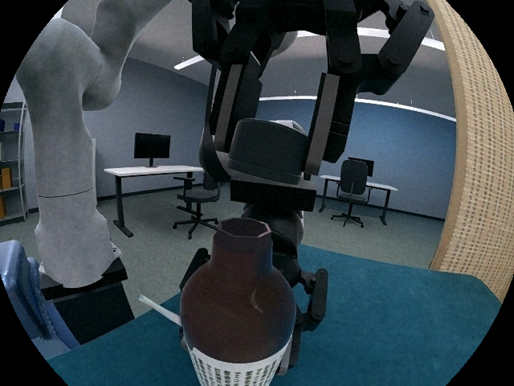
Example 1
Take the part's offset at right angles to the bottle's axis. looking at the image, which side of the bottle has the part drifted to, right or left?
right

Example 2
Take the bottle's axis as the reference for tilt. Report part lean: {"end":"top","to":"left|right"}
{"end":"top","to":"right"}

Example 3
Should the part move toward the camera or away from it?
away

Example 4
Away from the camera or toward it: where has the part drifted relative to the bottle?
Toward it

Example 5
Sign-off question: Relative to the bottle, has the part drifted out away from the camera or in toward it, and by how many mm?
In toward the camera, 2.2 mm
